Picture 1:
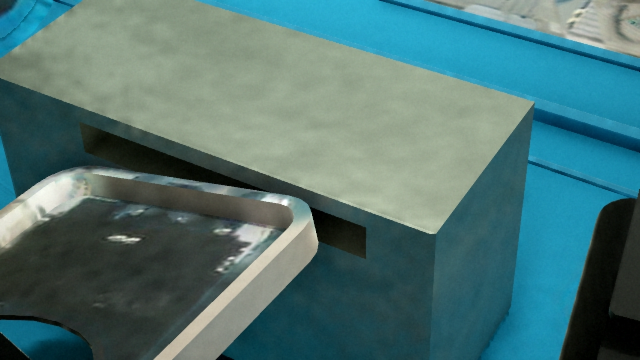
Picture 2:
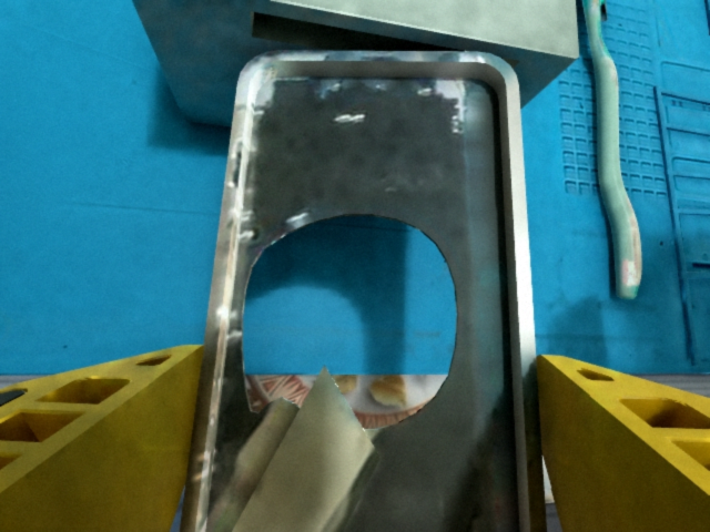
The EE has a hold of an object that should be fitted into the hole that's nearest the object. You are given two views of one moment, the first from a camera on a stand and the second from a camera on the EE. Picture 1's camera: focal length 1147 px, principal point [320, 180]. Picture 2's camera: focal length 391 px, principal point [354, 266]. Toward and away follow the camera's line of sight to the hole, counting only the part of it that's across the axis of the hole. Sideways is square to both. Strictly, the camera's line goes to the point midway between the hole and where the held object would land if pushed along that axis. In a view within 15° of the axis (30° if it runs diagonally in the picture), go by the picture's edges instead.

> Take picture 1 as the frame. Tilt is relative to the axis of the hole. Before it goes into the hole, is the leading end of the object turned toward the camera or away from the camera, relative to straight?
away
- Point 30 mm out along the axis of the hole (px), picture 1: [137, 263]
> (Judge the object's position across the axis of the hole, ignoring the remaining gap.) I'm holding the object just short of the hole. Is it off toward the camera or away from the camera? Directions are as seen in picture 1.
It's off away from the camera.
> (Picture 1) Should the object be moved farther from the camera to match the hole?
No
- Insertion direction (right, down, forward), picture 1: [0.51, -0.56, 0.66]
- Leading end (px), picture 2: [376, 61]
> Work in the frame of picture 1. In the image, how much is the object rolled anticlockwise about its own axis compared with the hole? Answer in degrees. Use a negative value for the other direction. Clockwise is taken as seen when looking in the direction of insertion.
14
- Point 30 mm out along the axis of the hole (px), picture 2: [387, 141]
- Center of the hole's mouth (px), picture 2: [389, 49]
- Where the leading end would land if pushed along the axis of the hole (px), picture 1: [202, 184]
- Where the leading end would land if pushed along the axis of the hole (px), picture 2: [377, 48]
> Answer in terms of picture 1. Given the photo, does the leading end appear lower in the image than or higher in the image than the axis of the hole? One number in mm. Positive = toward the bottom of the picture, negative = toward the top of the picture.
-2.5
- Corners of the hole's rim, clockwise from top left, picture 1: [78, 121], [366, 227], [366, 259], [84, 151]
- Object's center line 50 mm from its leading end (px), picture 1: [46, 318]
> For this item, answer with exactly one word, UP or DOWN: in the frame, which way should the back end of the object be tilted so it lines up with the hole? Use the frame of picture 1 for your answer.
DOWN
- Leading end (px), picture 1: [192, 194]
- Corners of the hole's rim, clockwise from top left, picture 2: [249, 11], [520, 60], [503, 80], [251, 36]
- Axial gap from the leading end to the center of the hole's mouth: 4.2 mm
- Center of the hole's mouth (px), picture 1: [215, 186]
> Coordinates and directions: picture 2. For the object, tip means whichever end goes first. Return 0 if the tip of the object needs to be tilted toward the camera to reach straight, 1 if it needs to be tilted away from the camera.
0
